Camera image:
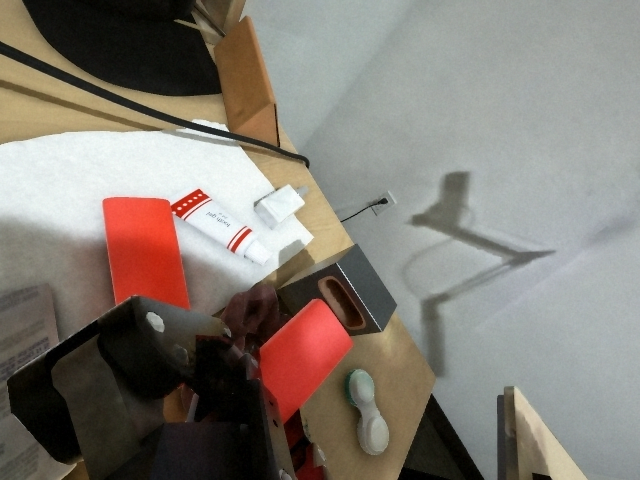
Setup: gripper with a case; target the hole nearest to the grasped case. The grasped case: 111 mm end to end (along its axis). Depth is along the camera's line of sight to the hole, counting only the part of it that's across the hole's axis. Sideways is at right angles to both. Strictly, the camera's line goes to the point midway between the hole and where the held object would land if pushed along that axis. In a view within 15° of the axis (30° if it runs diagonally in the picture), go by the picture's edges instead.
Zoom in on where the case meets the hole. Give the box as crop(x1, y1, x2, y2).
crop(200, 220, 400, 420)
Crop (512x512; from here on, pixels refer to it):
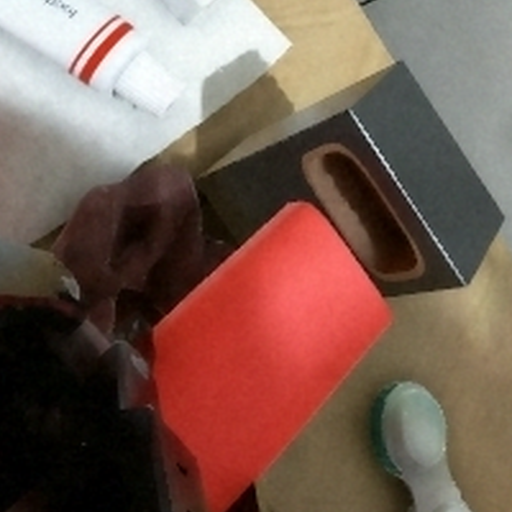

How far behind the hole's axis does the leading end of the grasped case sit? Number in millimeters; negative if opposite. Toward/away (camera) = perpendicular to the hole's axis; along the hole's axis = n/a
-2.7

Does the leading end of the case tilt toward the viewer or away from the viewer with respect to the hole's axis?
Toward

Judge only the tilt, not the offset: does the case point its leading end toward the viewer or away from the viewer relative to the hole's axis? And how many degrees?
15.2° toward

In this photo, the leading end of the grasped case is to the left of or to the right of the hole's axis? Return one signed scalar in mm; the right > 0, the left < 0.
3.5

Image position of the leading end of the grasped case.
(339, 261)

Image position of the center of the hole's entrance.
(361, 214)

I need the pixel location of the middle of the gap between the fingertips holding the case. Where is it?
(167, 423)

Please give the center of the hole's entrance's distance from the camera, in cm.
19.4 cm

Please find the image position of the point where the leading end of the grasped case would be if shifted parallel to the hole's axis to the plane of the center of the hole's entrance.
(373, 217)
